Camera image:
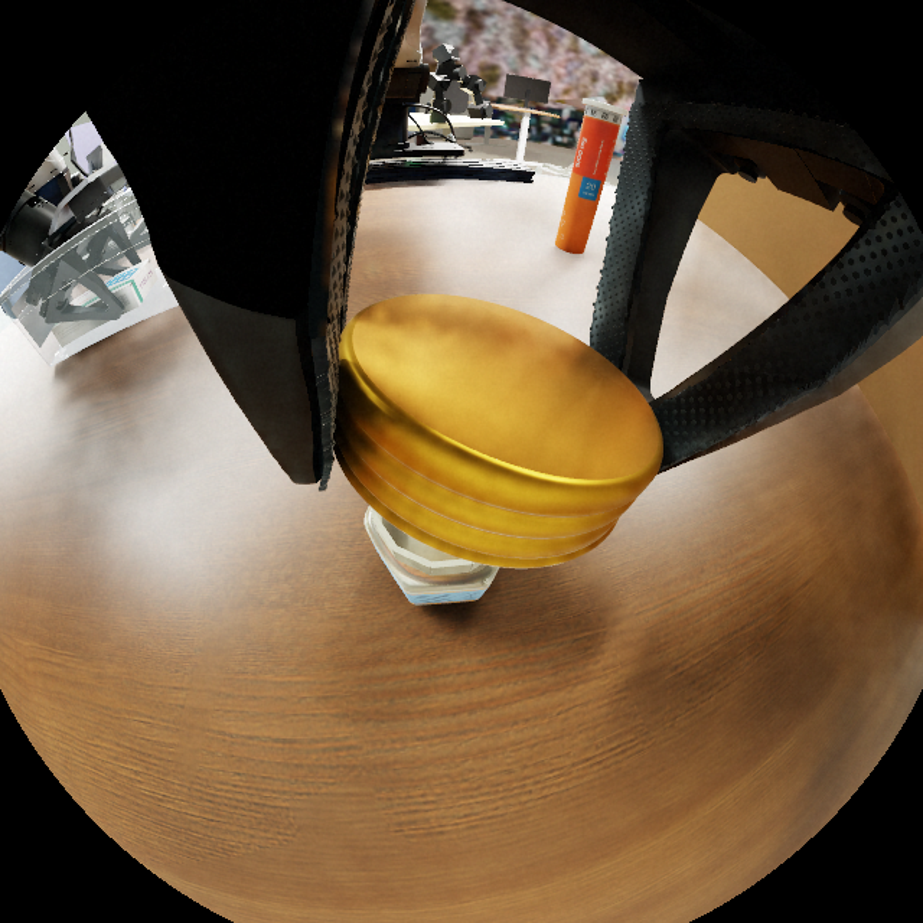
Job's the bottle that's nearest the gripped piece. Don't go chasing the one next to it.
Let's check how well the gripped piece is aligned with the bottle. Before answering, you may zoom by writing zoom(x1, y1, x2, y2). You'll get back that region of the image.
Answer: zoom(180, 150, 740, 710)
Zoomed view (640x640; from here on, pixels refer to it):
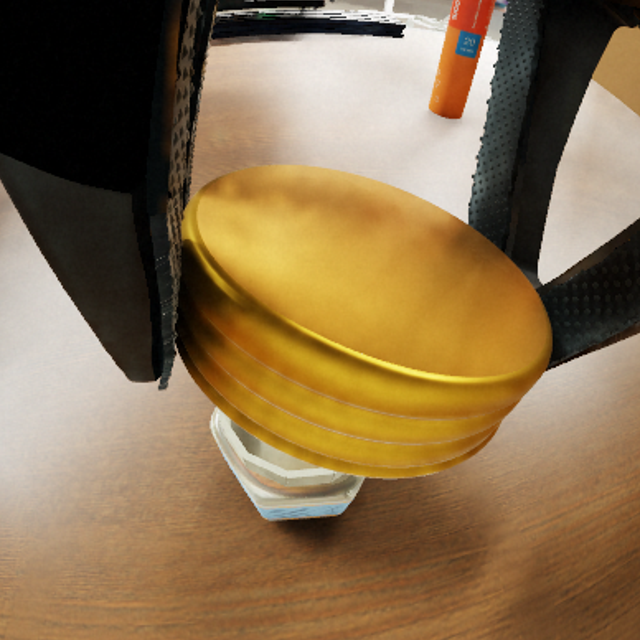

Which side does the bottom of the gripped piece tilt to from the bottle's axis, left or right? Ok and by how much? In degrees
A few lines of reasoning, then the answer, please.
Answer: Bottom at (351, 321)
10 mm back along its center line: (382, 249)
If it were straight, that would be at (364, 262)
The difference has a component of 17.8 px right
At about 9.98 px/mm, that's 17.8 / 9.98 = 1.8 mm
Its top leans asin(1.8 / 10) = 10° that way, so its bottom points left
Answer: left, 10°

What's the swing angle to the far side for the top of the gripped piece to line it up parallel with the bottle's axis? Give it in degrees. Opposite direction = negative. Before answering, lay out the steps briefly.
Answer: Bottom at (351, 321)
10 mm back along its center line: (382, 249)
If it were straight, that would be at (364, 262)
The difference has a component of 19.3 px to the far side
At about 6.94 px/mm, that's 19.3 / 6.94 = 2.8 mm
Its top leans asin(2.8 / 10) = 16° that way, so its bottom points to the near side
Answer: -16

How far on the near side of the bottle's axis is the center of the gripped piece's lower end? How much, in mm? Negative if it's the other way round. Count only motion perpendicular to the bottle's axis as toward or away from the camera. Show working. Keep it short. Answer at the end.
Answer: Bottom at (351, 321), bottle at (301, 394)
Gap along the axis ≈ 37.3 mm
Pushed straight on, it lands at (326, 431)
Its miss has a component of 33.8 px to the near side
Scale that way ≈ 4.58 px/mm
Offset = 33.8 / 4.58 = 7.4 mm
Answer: 7.4

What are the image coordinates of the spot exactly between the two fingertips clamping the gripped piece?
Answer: (334, 342)

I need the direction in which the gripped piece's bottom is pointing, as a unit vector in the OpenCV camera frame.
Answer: [-0.27, 0.69, 0.67]

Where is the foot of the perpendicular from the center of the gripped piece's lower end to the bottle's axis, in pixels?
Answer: (308, 269)
